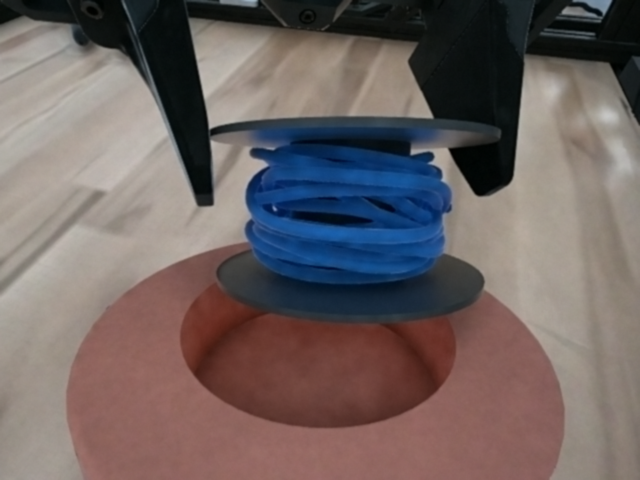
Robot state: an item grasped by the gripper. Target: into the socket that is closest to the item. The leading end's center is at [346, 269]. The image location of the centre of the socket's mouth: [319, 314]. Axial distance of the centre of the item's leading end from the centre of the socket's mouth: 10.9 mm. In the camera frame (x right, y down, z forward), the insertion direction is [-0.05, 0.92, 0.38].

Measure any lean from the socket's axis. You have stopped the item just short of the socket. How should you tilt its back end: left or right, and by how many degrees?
Right, 3°
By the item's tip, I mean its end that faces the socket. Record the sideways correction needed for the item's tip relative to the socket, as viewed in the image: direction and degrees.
Left, 3°
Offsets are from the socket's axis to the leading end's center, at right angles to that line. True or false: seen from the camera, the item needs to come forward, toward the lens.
True
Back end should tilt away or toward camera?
toward
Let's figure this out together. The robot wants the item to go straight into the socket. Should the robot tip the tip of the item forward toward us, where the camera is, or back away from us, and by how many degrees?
Back away from us, 11 degrees.
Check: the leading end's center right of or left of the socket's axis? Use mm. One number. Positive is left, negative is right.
-6.8
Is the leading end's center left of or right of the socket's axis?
Right
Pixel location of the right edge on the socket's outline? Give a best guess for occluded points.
[451, 324]
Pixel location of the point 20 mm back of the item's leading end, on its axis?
[348, 199]
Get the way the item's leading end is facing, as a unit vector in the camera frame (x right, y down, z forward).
[-0.01, 0.98, 0.20]
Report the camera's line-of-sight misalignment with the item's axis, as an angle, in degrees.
74
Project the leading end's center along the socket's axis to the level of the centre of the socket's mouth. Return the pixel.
[343, 302]
